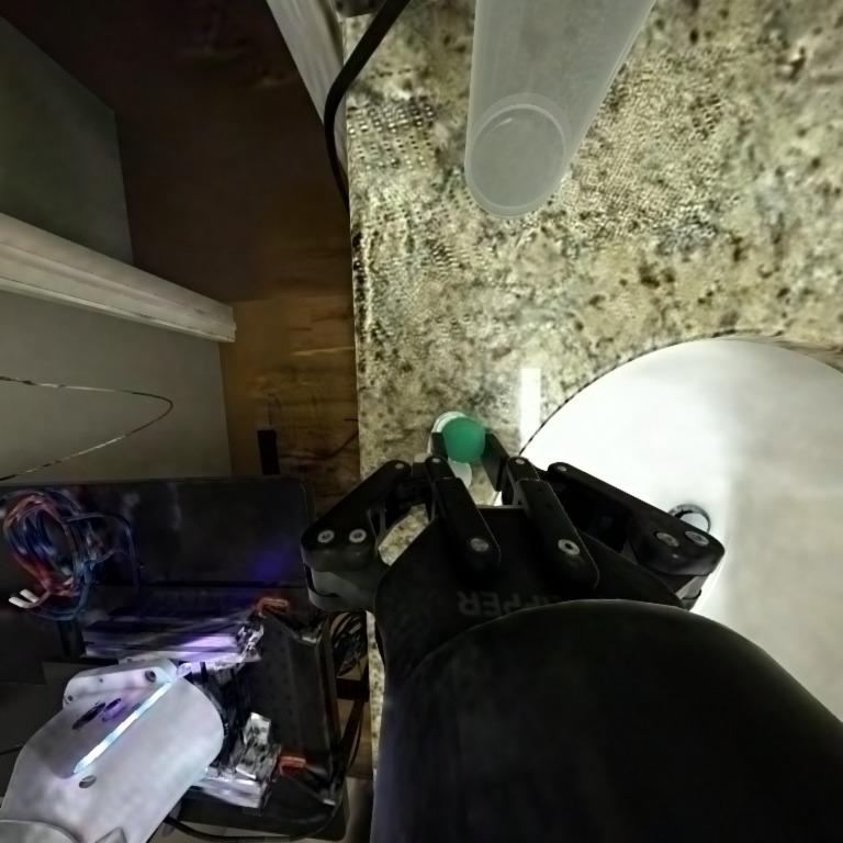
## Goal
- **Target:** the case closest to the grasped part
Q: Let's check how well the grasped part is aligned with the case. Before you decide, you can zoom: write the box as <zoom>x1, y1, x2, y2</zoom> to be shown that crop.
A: <zoom>400, 380, 510, 490</zoom>
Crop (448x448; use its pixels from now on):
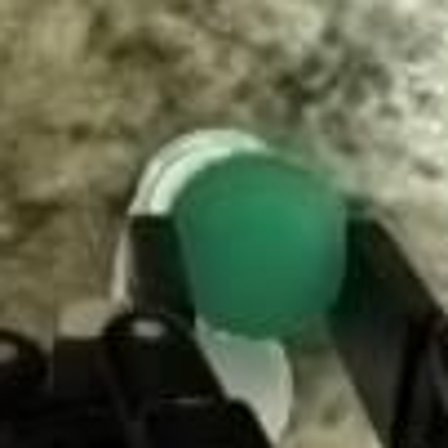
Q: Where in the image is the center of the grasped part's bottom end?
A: (251, 241)
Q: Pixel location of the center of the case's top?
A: (217, 216)
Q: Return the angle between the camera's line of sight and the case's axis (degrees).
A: 9°
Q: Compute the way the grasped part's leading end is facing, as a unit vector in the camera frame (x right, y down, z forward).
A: [0.04, -0.21, 0.98]
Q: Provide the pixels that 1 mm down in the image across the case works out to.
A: 5.6
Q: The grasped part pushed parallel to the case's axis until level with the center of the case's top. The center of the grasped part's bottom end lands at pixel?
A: (250, 235)
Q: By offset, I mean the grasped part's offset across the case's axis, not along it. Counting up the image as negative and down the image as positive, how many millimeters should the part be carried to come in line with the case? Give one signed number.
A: -3 mm
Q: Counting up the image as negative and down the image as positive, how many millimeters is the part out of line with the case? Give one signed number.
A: +3 mm
